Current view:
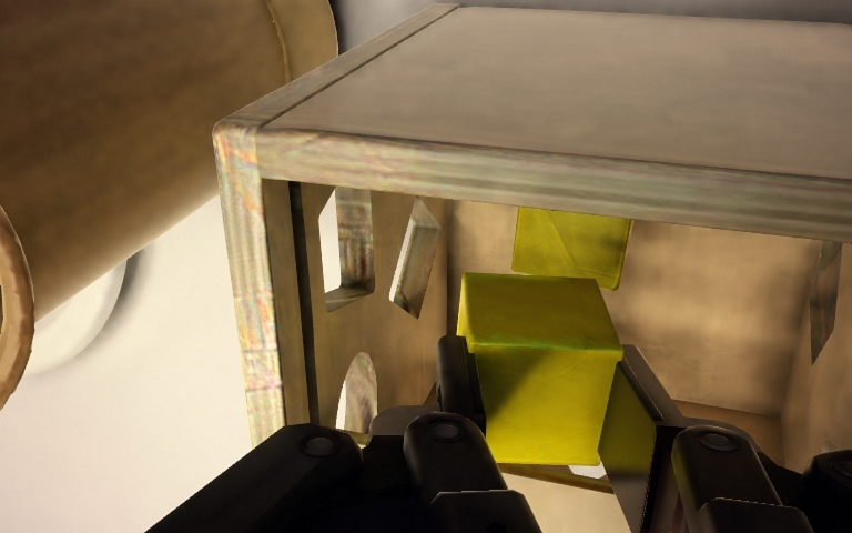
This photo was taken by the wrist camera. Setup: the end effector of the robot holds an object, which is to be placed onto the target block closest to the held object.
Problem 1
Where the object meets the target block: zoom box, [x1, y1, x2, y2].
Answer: [390, 133, 790, 533]
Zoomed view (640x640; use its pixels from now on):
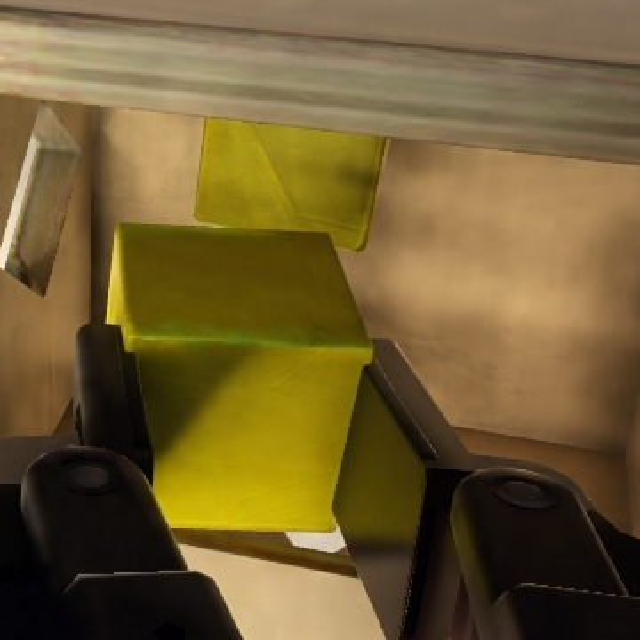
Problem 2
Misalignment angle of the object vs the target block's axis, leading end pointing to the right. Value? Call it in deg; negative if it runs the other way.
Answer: -18
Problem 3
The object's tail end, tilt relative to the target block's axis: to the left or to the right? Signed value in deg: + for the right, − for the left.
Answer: 18
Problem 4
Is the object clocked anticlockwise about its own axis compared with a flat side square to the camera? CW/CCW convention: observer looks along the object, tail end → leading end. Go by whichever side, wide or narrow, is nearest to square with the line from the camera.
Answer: no
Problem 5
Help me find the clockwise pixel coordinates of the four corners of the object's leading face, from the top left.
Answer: (115, 220), (330, 230), (298, 402), (98, 394)
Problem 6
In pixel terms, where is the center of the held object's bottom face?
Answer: (210, 315)
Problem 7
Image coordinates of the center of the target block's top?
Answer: (288, 162)
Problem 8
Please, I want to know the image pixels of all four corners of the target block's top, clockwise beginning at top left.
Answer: (209, 64), (394, 94), (364, 257), (191, 223)
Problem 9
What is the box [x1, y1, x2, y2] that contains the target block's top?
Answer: [191, 64, 394, 257]
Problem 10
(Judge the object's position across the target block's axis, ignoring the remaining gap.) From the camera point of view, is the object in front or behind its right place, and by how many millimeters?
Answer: Behind, 8.0 mm
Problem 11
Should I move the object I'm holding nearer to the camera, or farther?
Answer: I should move it nearer.
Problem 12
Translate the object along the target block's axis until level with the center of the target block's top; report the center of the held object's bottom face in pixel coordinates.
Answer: (259, 197)
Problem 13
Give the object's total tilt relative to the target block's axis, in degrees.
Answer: 18°
